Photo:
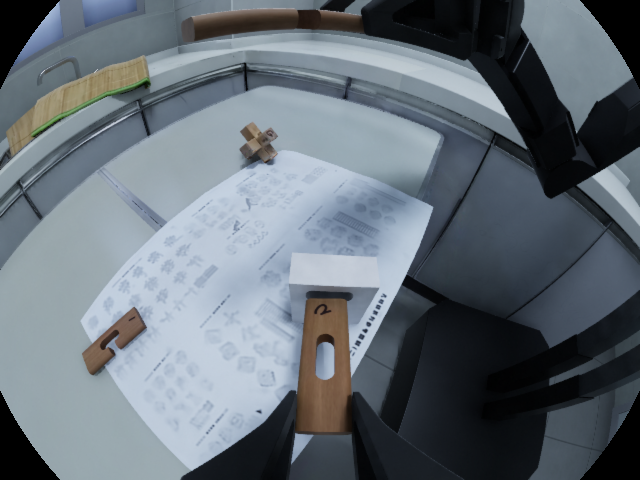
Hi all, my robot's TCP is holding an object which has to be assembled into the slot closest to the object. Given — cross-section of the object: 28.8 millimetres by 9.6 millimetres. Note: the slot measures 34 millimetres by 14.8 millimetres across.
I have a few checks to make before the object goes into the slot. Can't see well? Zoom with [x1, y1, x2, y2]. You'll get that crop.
[220, 240, 440, 460]
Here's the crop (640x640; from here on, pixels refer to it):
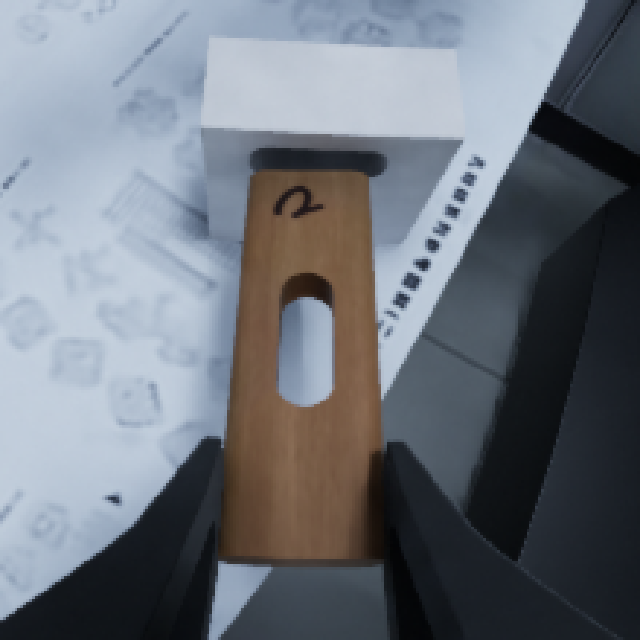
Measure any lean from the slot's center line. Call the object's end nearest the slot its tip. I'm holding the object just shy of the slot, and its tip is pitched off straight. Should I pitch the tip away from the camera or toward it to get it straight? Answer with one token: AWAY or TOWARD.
TOWARD
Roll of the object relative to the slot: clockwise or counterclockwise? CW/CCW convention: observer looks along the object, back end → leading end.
Counterclockwise
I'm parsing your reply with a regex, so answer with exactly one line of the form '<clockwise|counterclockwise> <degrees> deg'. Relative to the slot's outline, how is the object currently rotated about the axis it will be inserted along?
counterclockwise 5 deg
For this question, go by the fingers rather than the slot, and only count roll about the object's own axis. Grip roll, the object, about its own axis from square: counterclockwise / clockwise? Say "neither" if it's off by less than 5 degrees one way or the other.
neither
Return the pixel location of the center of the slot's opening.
(318, 164)
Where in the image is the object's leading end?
(309, 183)
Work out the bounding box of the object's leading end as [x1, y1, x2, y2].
[249, 169, 369, 196]
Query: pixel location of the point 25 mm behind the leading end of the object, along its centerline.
(307, 269)
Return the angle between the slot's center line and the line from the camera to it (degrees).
64
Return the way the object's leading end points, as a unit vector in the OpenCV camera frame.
[0.03, -0.56, 0.83]
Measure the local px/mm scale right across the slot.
4.1
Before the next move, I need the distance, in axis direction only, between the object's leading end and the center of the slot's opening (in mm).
5
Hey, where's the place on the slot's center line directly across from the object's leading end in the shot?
(318, 184)
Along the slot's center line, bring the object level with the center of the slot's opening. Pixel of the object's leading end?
(309, 163)
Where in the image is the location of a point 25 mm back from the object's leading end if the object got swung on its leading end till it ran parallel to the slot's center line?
(308, 283)
